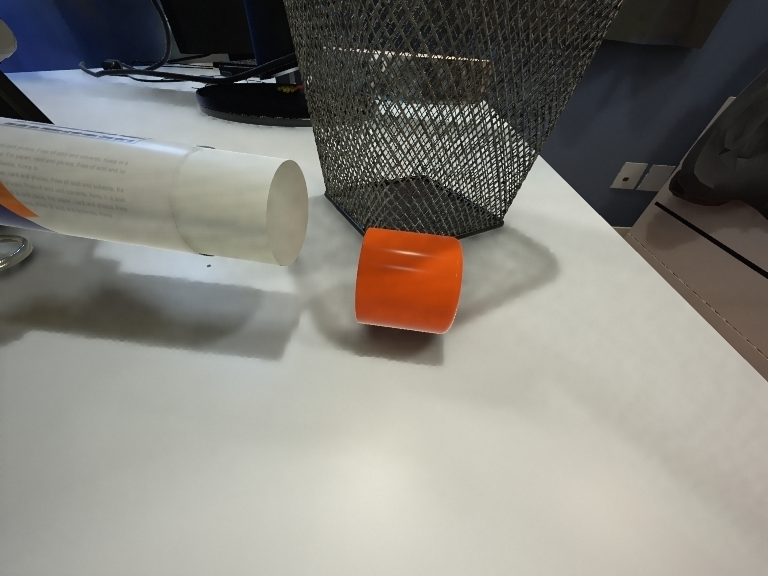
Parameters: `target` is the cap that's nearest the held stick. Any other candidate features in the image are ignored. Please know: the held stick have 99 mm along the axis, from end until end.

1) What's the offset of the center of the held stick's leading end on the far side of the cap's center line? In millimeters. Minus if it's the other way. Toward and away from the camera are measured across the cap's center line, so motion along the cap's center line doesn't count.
-12
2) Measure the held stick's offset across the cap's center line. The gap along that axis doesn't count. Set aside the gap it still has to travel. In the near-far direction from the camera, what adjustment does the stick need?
Move it farther from the camera.
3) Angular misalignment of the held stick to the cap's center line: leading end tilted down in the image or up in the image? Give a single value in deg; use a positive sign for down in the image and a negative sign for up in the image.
2
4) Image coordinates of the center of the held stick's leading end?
(291, 215)
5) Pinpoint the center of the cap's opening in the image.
(364, 275)
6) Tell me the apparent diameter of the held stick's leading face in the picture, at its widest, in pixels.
106 px
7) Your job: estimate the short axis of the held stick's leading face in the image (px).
42 px
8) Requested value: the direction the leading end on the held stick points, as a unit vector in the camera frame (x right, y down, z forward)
[0.99, 0.15, -0.03]
